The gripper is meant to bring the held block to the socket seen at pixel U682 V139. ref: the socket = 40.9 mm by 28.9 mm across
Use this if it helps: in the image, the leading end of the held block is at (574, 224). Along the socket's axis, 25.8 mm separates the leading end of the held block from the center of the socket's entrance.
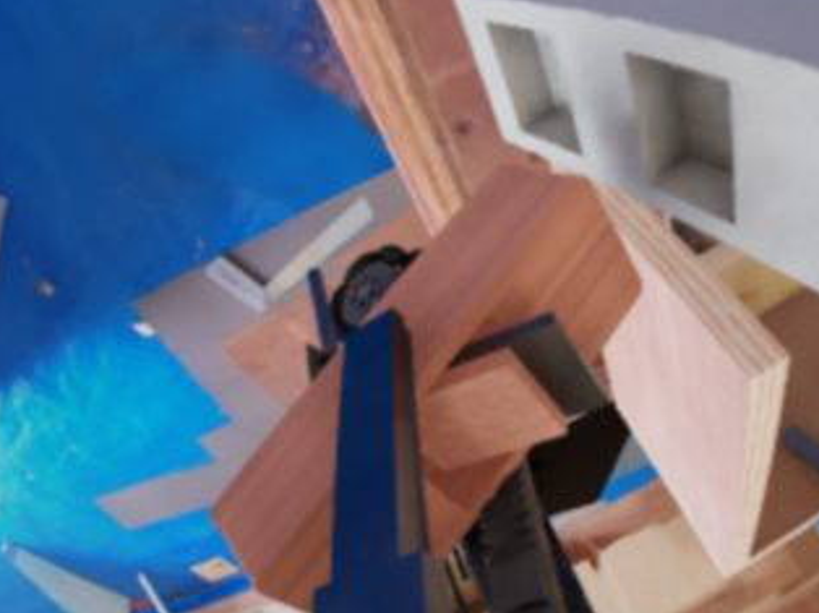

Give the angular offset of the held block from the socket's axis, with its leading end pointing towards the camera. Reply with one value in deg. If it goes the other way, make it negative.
-1
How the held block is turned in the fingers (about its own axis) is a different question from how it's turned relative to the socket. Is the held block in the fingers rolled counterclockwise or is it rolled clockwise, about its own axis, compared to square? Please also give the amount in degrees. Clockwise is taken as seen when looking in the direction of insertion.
clockwise, 2 degrees
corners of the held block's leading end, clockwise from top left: (500, 160), (584, 170), (645, 287), (566, 265)
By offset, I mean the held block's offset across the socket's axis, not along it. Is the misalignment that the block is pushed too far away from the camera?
Yes
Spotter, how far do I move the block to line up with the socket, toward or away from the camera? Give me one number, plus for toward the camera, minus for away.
+22.5 mm
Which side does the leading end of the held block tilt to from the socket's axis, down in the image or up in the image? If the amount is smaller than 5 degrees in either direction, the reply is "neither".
up
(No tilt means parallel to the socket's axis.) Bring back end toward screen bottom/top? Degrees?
Toward screen top, 11°
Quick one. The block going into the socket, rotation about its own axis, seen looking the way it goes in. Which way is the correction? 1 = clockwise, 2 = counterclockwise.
1
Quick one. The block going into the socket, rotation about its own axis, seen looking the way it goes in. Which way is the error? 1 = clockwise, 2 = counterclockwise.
2
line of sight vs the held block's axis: 64 degrees
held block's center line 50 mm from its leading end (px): (449, 382)
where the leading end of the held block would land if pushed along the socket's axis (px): (640, 169)
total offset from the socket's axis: 22.6 mm
